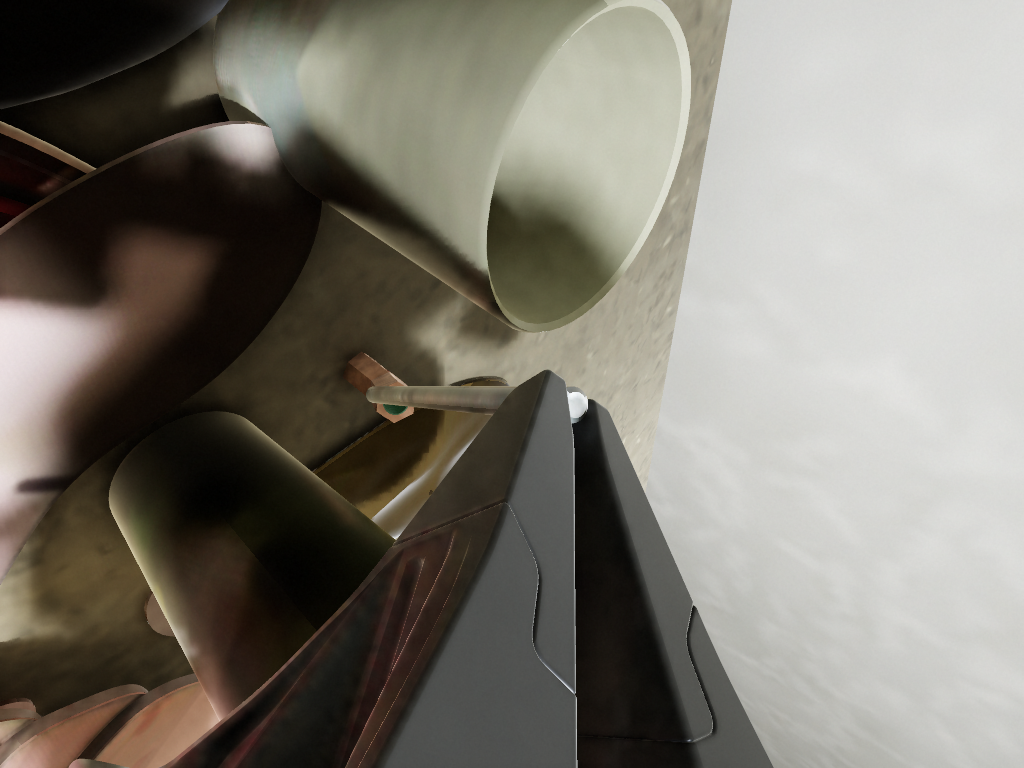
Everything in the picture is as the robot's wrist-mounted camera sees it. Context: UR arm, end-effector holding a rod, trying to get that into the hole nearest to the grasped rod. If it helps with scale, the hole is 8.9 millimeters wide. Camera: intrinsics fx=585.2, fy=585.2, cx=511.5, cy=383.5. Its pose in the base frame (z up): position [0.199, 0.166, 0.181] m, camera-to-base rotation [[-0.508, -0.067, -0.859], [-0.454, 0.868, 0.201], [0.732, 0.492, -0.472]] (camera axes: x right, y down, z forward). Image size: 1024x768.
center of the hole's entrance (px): (395, 402)
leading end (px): (373, 394)
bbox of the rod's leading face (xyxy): [365, 386, 381, 402]
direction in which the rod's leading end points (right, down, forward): [-0.45, 0.00, 0.89]
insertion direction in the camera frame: [-0.31, -0.12, 0.94]
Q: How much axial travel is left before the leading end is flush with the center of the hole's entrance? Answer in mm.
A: Unclear from nearly end-on: about 0 to 11 mm. A side view would help.
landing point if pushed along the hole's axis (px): (373, 393)
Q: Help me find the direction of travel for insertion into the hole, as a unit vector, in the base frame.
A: [-0.65, 0.22, -0.73]
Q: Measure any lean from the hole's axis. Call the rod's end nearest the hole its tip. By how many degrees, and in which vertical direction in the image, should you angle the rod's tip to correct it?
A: 7° up
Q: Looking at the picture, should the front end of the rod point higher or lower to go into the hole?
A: higher
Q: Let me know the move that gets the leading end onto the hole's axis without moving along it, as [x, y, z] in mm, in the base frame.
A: [-6.9, -0.1, 6.1]
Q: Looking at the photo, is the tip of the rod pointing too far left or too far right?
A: It's pointing too far left.
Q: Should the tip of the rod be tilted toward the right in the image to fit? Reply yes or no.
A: yes
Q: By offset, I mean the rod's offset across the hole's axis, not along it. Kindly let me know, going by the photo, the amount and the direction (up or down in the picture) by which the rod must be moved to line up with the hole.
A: Down, 3.7 mm
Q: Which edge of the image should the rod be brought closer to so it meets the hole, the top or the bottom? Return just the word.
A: bottom
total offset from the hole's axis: 9.2 mm
